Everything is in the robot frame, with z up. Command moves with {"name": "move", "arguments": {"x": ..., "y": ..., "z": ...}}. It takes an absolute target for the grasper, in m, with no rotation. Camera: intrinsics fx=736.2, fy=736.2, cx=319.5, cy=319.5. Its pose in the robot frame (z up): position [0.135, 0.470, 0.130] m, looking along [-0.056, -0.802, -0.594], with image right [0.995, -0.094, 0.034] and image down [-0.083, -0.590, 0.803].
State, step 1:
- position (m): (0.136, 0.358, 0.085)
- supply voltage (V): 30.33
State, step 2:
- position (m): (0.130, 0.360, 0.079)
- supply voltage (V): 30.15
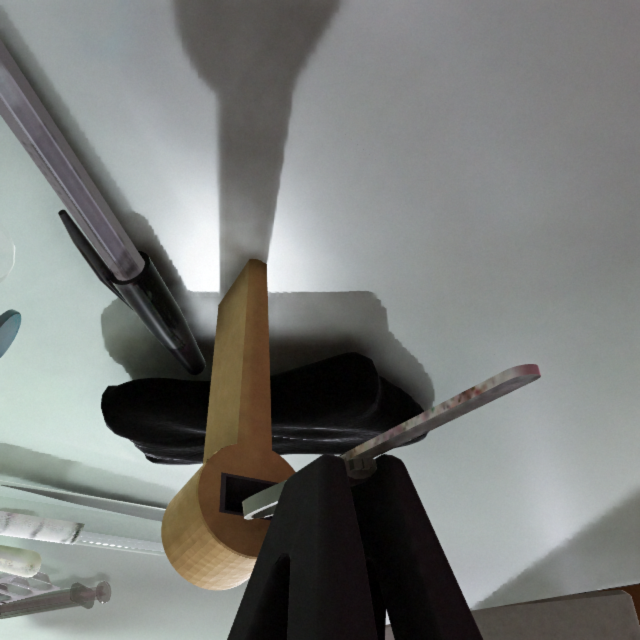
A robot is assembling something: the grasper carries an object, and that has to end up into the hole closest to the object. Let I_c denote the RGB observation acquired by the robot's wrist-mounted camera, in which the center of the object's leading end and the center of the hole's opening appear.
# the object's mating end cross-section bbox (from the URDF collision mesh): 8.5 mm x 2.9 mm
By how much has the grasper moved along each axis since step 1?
(-0.006, 0.002, -0.006)
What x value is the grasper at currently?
0.130 m
